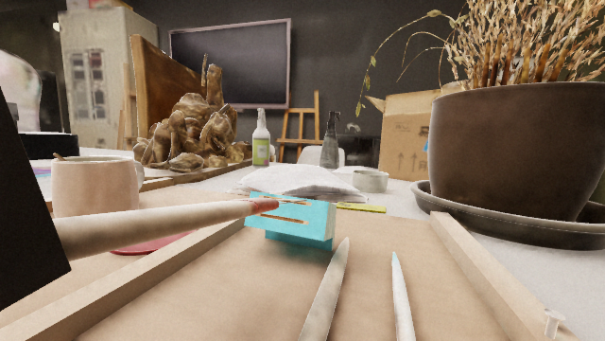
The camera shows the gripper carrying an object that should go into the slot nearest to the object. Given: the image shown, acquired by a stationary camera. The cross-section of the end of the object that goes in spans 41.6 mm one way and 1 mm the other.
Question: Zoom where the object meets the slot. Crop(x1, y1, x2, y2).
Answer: crop(170, 70, 390, 290)
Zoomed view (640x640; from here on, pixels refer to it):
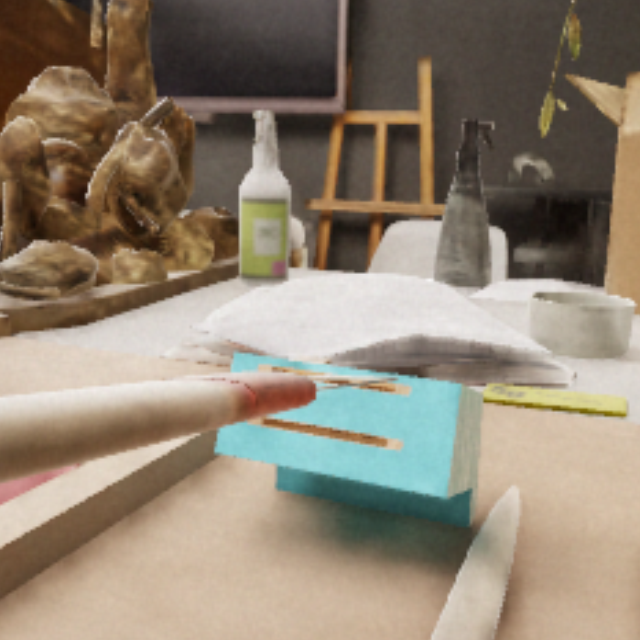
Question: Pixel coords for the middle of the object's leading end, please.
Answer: (337, 377)
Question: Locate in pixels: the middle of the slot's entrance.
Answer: (331, 379)
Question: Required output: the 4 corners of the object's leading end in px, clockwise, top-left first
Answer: (280, 375), (398, 377), (398, 380), (280, 378)
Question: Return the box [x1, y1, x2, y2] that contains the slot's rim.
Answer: [271, 367, 395, 391]
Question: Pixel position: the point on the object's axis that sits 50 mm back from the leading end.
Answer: (264, 391)
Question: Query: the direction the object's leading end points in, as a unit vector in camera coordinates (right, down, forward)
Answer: [0.29, 0.06, 0.95]
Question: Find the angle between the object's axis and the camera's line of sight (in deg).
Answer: 22 degrees
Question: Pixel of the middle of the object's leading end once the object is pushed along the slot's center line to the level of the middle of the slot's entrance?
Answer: (338, 377)
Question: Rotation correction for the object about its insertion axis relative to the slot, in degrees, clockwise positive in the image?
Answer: +7
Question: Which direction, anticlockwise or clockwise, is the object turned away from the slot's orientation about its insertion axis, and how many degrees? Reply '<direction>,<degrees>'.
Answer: anticlockwise,7
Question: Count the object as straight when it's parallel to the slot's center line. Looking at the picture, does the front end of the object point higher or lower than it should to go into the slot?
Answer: higher
